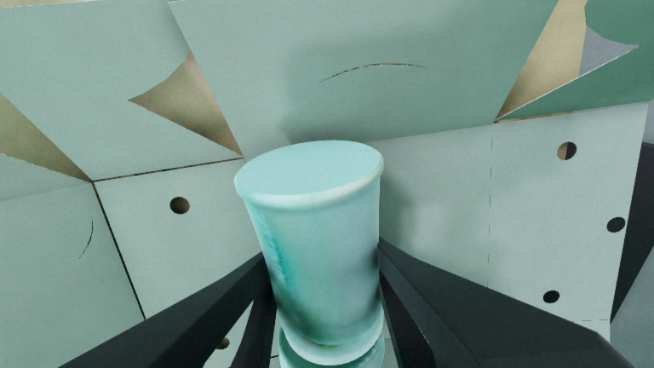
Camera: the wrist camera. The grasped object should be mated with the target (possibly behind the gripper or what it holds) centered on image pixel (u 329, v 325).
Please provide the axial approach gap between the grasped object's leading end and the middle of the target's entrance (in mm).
10.3 mm
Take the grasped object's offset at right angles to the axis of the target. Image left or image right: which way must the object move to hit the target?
Image left
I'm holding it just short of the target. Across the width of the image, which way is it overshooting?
To the right.
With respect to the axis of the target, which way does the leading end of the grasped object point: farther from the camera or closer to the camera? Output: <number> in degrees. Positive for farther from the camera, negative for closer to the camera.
11
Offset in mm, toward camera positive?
3.1 mm
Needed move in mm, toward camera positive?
-3.1 mm
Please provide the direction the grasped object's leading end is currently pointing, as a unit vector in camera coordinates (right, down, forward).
[0.12, 0.89, 0.43]
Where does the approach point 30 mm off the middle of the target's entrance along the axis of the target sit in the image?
[320, 273]
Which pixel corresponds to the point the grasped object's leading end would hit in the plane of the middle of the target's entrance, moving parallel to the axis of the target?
[335, 329]
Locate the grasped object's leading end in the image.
[332, 312]
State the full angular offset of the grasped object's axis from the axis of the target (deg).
11°
